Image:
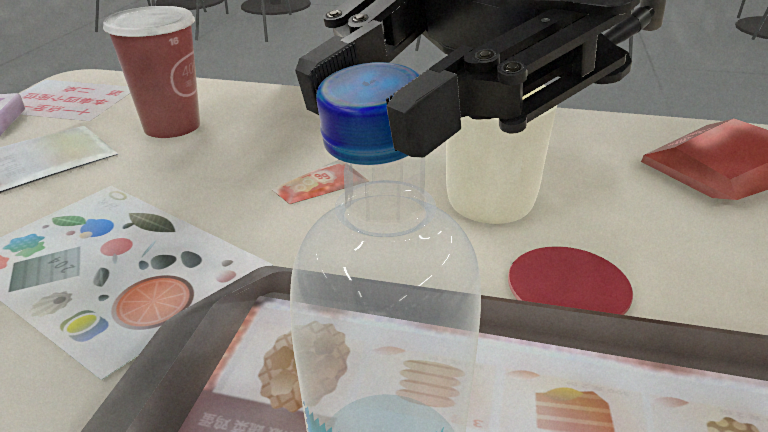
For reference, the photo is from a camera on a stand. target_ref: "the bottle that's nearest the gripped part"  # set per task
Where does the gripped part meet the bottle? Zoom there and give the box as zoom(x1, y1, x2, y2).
zoom(290, 70, 450, 230)
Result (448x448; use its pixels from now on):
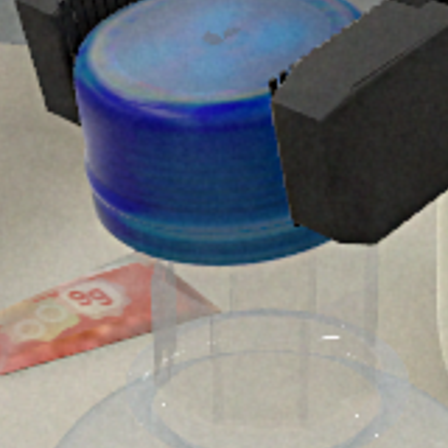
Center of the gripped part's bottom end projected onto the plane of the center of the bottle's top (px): [241, 263]
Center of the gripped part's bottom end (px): [240, 185]
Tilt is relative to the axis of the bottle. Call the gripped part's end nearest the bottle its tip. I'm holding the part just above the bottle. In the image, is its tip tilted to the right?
Yes
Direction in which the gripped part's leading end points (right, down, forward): [0.09, 0.78, 0.62]
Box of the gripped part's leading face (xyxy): [94, 112, 388, 269]
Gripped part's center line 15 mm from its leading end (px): [225, 58]
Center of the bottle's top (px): [266, 264]
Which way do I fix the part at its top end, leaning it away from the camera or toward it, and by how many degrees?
Away from the camera, 5.1°
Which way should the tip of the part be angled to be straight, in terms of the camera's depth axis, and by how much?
Toward the camera, 5.1°
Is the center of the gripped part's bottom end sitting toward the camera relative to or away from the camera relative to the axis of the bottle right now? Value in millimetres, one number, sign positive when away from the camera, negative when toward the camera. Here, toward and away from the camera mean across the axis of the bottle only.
0.3
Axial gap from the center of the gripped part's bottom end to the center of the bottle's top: 9.3 mm
